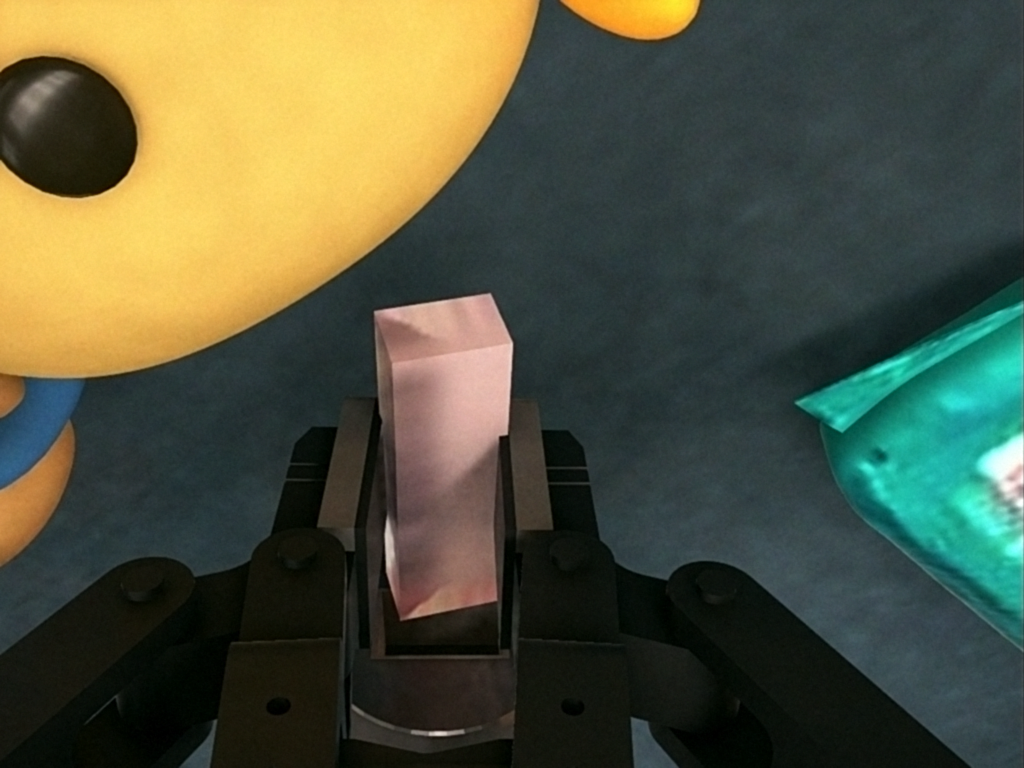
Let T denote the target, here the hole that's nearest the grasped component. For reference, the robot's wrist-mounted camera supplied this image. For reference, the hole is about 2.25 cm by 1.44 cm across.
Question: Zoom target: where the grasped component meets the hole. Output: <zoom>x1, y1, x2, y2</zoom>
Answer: <zoom>170, 140, 680, 650</zoom>
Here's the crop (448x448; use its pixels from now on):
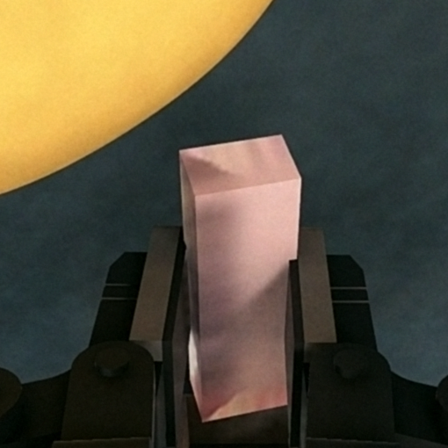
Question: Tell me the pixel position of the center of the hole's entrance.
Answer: (237, 423)
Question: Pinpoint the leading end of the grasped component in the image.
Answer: (239, 393)
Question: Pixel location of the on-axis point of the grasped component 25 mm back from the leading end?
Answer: (240, 321)
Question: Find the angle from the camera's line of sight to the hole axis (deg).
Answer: 38
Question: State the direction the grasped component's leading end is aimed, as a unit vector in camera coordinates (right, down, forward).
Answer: [-0.05, 0.69, 0.72]
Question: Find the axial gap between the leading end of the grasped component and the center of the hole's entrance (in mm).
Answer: 3
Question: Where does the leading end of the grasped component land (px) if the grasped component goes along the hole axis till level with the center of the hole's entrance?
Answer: (239, 401)
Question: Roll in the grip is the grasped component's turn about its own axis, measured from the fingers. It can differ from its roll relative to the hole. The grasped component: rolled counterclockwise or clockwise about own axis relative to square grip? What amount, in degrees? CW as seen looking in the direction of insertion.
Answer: 16° counterclockwise
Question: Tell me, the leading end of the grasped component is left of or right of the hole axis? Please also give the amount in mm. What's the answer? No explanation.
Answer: 1 mm right
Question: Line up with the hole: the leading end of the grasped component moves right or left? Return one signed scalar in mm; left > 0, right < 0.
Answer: +1
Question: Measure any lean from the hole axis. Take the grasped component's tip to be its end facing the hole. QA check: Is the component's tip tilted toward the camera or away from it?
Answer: The tip is tilted 6° away from the camera.
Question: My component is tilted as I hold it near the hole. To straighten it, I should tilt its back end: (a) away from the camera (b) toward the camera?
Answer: a
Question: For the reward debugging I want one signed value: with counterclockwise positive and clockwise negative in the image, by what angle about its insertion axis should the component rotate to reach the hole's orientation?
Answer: -16°
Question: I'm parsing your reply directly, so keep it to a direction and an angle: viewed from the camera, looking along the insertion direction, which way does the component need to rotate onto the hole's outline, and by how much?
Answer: clockwise 16°
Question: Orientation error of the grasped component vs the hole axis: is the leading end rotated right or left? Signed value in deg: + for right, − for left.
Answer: -1
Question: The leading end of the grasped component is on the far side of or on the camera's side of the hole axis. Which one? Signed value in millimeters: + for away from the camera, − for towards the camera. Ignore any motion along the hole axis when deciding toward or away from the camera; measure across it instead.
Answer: +6
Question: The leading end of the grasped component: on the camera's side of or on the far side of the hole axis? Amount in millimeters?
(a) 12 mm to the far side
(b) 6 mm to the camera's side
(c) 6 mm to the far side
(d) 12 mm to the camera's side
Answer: c
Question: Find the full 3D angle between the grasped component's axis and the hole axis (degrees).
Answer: 6
